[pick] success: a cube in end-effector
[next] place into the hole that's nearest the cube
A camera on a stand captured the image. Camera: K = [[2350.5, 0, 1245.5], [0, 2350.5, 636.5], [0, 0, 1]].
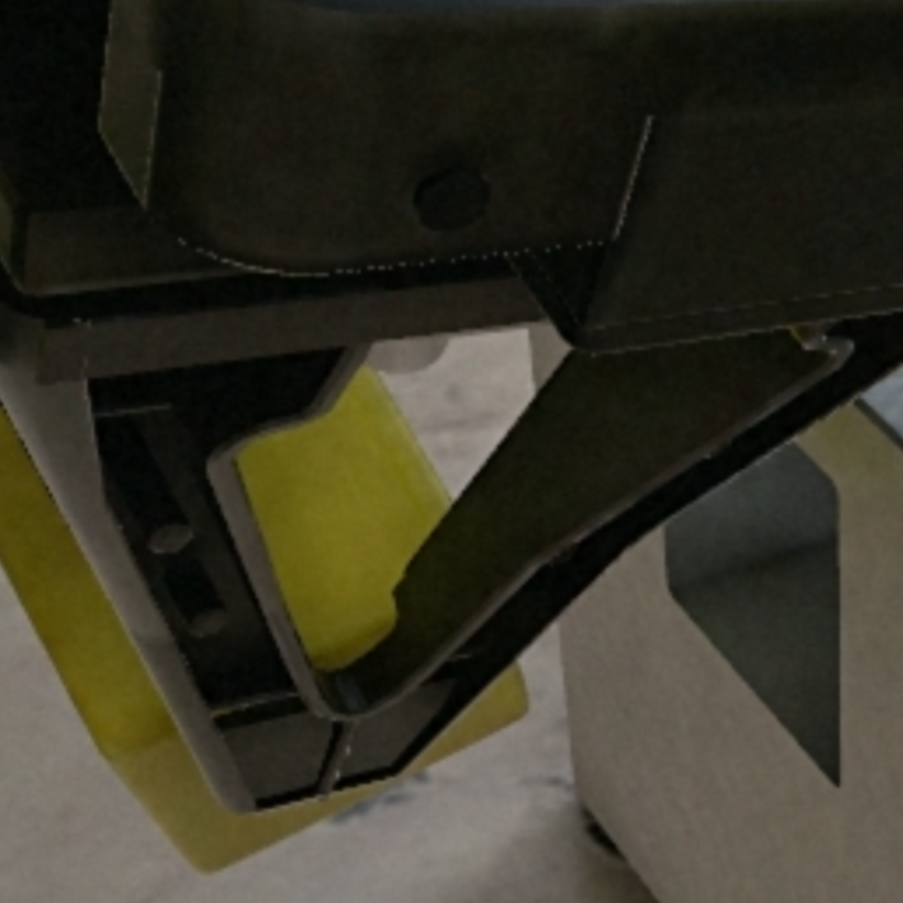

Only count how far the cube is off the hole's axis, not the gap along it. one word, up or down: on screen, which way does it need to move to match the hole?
down

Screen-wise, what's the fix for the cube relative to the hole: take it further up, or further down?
Take it further down on the screen.

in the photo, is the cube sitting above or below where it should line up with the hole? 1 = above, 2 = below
1

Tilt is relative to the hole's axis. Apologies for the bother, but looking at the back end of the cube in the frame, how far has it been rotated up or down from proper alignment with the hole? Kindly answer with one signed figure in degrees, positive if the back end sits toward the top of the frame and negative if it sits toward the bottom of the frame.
-8°

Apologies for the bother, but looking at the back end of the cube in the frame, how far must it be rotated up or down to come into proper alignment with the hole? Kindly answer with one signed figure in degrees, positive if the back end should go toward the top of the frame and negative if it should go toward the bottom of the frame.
+8°

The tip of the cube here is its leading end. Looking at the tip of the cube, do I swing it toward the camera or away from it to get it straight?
Away

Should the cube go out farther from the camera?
No

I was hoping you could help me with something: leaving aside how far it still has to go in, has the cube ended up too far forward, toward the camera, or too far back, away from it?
back
